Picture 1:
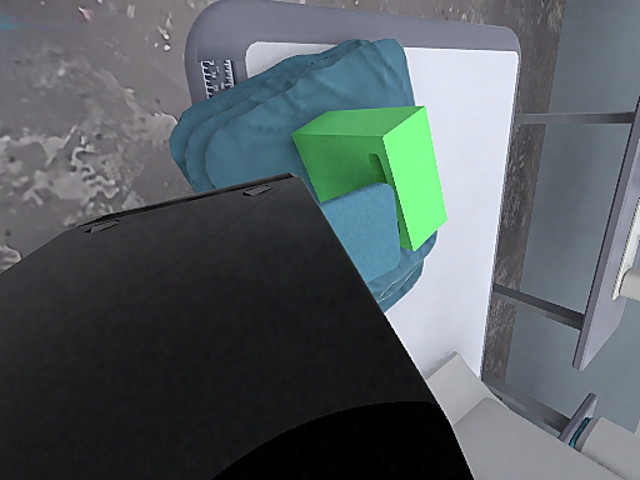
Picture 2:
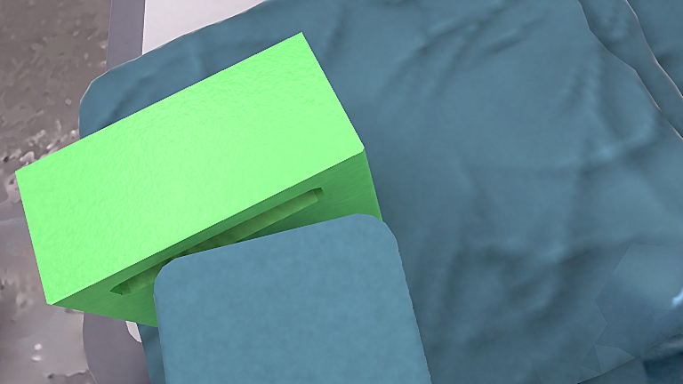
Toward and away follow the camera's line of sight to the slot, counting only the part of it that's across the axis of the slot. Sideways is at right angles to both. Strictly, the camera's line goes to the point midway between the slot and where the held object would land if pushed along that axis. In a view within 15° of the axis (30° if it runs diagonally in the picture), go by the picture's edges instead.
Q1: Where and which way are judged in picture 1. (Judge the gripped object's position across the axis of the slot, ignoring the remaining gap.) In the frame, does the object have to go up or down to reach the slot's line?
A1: It has to go up in the frame.

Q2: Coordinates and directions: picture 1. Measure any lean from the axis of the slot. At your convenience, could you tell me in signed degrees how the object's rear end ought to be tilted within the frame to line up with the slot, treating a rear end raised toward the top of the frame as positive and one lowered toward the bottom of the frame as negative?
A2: -15°

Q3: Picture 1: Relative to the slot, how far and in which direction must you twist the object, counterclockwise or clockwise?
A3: Twist it 3° clockwise.

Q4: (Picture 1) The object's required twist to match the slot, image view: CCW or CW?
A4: CW
